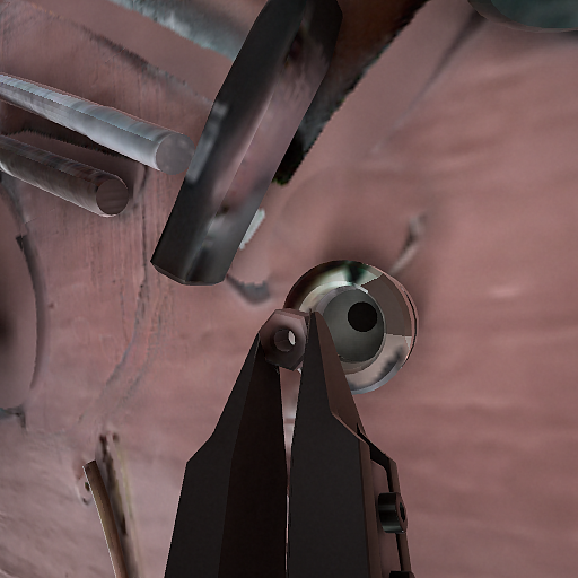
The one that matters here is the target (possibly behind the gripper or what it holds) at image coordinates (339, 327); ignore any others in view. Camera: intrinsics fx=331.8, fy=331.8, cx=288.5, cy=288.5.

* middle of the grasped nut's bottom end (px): (299, 335)
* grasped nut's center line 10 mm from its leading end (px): (282, 340)
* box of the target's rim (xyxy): [297, 282, 385, 373]
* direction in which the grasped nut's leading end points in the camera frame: [0.44, 0.02, 0.90]
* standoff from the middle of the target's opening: 5.4 mm
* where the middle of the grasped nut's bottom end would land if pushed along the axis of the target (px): (307, 333)
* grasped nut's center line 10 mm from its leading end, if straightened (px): (282, 340)
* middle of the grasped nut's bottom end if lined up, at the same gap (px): (332, 329)
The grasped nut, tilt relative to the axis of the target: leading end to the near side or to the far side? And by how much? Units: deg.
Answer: 0 degrees
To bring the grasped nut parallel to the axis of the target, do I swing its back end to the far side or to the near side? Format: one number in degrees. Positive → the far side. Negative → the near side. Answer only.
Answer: 0
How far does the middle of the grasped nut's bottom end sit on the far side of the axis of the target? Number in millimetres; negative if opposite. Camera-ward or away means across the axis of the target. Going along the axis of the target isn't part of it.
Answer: 9.9
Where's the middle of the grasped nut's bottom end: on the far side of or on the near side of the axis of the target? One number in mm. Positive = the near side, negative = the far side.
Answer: -9.9
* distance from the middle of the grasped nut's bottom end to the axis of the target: 10.0 mm
